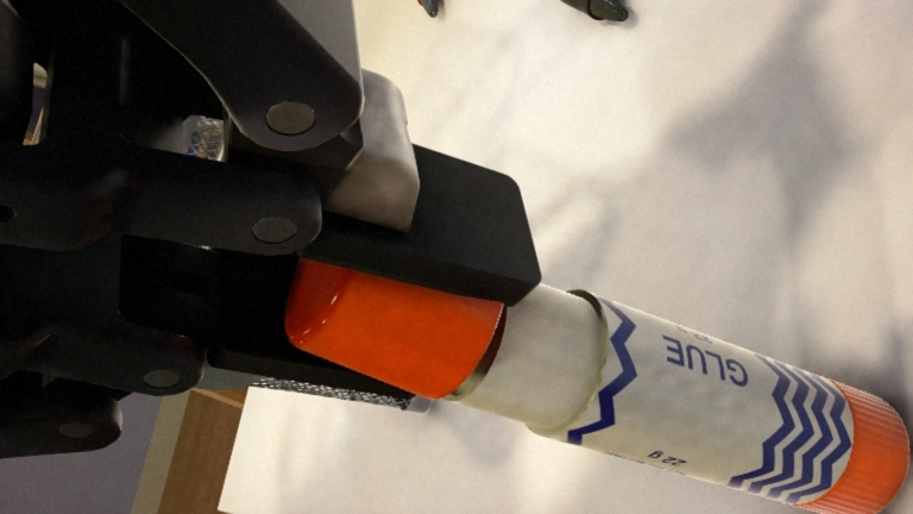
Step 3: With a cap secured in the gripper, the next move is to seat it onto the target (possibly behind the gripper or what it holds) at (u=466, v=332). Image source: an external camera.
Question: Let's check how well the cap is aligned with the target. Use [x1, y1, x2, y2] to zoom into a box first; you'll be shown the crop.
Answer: [240, 170, 560, 490]
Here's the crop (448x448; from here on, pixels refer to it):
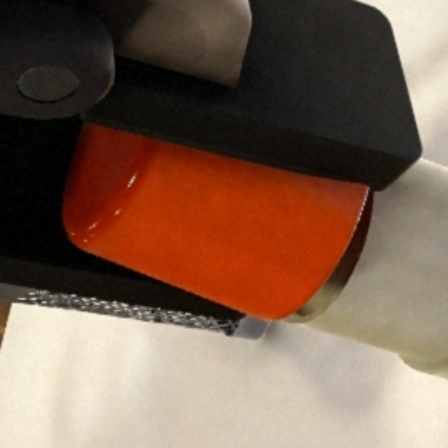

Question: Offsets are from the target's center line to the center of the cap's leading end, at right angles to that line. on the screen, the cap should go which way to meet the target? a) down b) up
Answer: a

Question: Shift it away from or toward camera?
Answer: Away

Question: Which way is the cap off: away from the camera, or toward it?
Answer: toward

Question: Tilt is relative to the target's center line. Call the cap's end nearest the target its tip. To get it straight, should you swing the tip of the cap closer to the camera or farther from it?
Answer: farther

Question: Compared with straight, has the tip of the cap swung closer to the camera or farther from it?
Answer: closer

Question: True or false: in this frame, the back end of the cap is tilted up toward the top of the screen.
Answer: True

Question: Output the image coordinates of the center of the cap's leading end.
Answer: (305, 208)

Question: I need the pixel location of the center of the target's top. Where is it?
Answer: (316, 226)

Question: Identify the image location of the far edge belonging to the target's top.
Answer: (274, 212)

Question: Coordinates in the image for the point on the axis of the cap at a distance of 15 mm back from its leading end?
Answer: (192, 160)

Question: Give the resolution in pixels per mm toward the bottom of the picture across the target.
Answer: 8.5

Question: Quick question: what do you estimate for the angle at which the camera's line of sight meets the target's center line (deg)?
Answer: 61°

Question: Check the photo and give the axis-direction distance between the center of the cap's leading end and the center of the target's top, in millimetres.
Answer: 4.7 mm

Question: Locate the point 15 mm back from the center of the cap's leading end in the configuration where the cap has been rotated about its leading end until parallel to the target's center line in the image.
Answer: (190, 170)

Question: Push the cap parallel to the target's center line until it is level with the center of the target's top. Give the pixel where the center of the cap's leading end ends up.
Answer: (339, 219)

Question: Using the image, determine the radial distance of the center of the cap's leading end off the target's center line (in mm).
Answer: 5.0 mm

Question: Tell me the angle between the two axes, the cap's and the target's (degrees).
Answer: 5°
